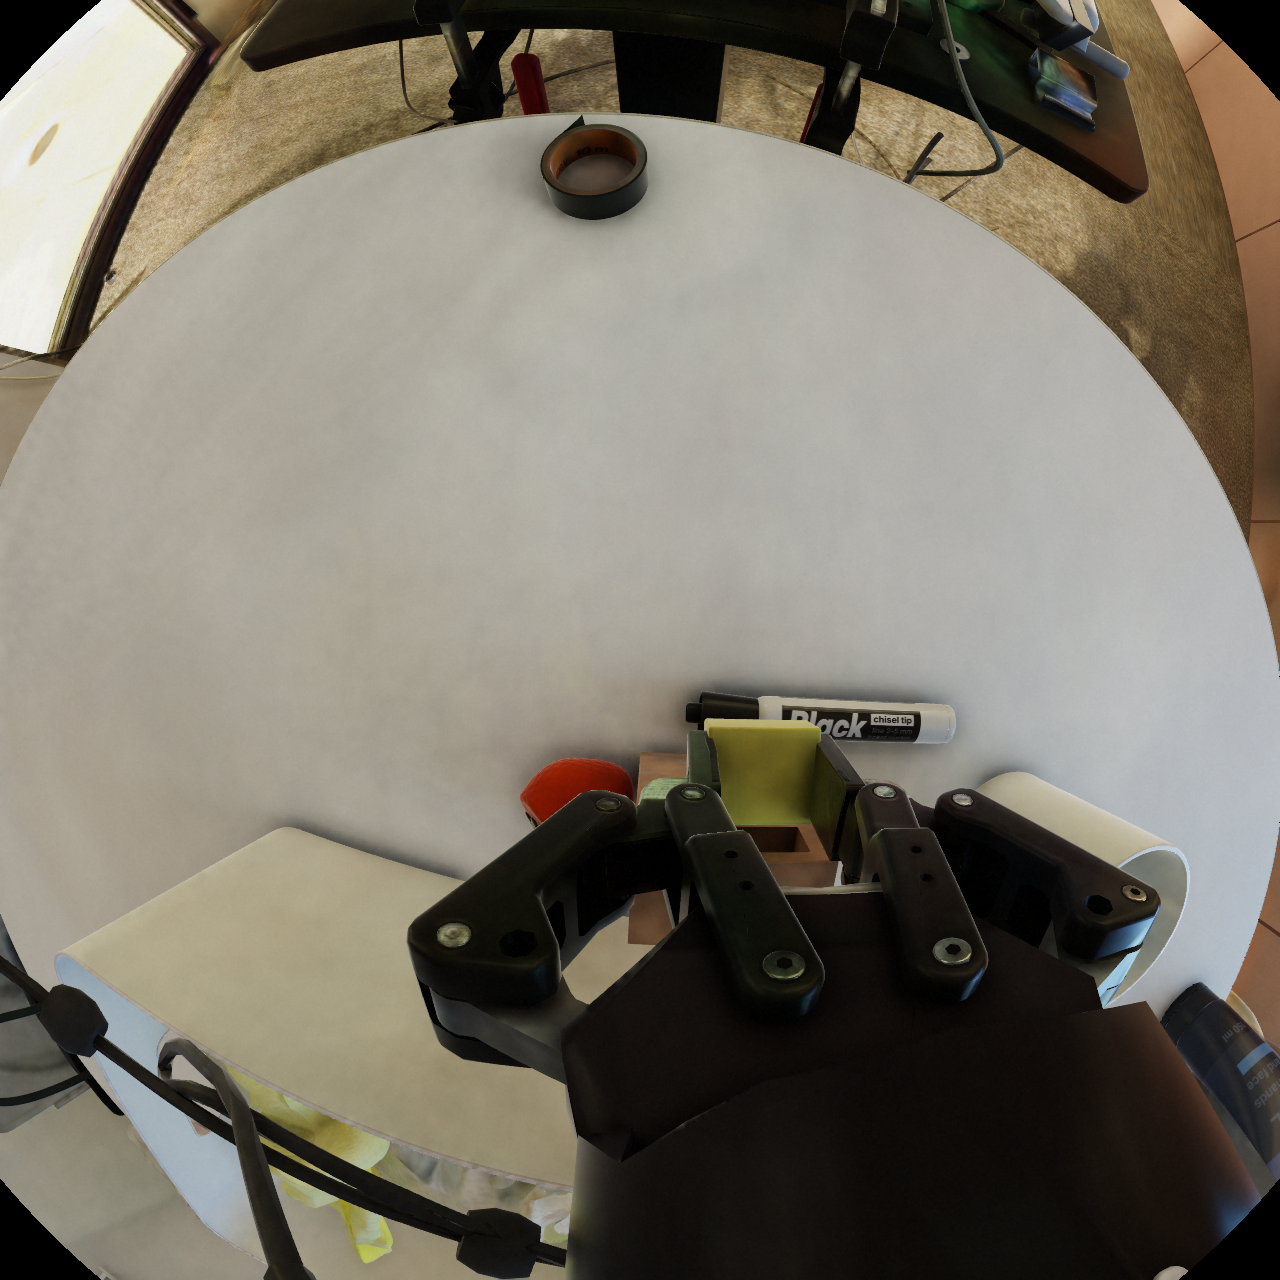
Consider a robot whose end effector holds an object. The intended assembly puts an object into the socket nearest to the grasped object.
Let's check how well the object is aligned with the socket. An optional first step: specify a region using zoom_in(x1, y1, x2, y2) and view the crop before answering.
zoom_in(650, 680, 910, 940)
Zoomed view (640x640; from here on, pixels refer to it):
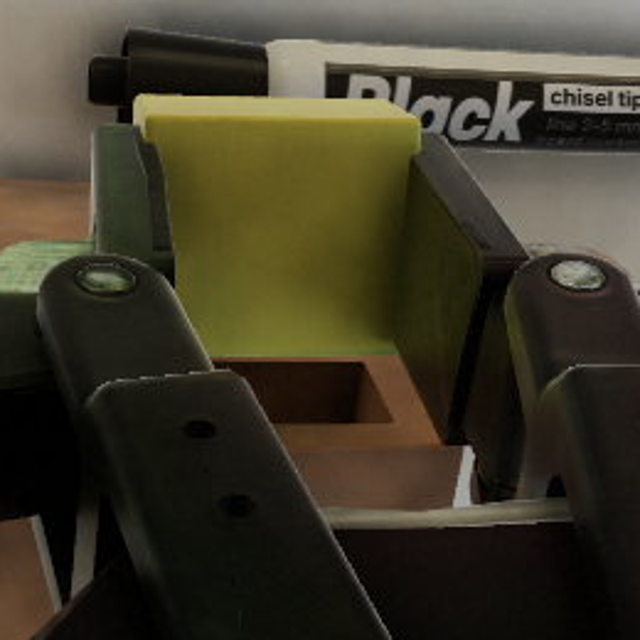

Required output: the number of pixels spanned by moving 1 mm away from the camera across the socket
3.5

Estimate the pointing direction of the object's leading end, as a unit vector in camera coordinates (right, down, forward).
[-0.03, 1.00, 0.02]

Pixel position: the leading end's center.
(259, 337)

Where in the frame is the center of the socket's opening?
(251, 391)

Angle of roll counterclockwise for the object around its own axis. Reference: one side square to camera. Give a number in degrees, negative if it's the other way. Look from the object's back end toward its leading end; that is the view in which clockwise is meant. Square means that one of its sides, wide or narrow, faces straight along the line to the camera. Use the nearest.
11

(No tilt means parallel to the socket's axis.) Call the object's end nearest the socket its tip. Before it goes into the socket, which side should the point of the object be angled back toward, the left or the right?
It should be angled back toward the left.

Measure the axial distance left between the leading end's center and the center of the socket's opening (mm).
10.4

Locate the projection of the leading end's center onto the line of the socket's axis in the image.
(260, 318)

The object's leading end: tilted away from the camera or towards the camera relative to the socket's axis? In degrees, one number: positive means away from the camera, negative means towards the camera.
-7

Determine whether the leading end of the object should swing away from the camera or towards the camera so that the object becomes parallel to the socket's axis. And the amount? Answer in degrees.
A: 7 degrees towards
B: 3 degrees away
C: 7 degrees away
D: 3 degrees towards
C

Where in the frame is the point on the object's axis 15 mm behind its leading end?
(267, 217)

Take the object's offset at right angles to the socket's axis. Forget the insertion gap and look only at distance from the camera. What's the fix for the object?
Move it away from the camera.

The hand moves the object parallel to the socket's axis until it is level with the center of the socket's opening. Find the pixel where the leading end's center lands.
(249, 411)

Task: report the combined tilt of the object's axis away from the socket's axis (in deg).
7
